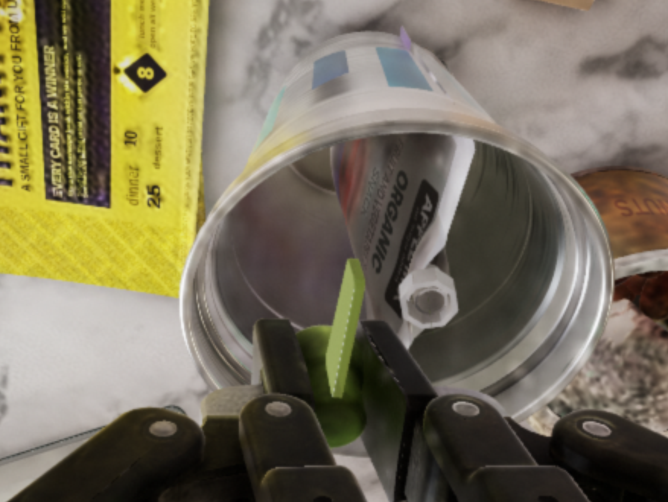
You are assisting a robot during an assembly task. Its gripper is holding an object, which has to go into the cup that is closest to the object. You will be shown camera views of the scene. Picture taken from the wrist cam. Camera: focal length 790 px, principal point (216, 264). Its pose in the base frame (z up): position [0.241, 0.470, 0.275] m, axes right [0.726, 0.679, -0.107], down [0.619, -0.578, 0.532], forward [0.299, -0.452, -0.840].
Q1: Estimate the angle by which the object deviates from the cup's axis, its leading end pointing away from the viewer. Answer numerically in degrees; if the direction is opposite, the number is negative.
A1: -2
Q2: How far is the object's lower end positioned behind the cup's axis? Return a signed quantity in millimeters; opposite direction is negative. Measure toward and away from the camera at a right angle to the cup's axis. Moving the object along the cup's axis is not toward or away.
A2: -5.1
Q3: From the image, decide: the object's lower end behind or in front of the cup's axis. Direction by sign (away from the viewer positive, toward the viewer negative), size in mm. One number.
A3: -5.1
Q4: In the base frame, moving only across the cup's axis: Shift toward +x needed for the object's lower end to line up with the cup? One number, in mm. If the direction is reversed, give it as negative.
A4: 13.6
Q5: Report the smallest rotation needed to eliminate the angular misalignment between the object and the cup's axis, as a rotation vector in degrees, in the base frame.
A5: [4, -5, 0]
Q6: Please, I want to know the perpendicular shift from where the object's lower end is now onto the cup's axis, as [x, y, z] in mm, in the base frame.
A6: [13.6, 8.9, 0.0]
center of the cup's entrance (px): (387, 316)
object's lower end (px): (319, 353)
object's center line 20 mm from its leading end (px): (331, 419)
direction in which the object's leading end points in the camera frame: [0.00, -0.54, 0.84]
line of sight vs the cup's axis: 36°
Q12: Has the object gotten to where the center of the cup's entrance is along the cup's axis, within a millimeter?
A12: no
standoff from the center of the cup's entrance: 19.0 mm
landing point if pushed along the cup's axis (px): (319, 302)
